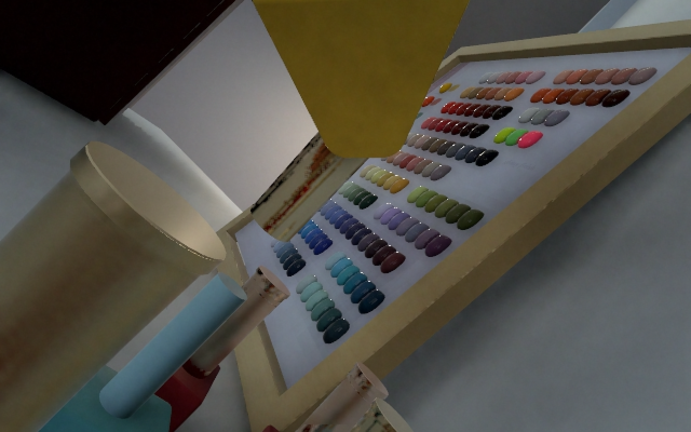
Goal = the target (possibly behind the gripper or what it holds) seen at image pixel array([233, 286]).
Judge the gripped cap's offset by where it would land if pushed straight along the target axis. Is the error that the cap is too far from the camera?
Yes

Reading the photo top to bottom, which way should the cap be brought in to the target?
Toward the bottom

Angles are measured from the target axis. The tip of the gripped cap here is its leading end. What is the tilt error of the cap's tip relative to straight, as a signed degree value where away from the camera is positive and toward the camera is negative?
+14.3°
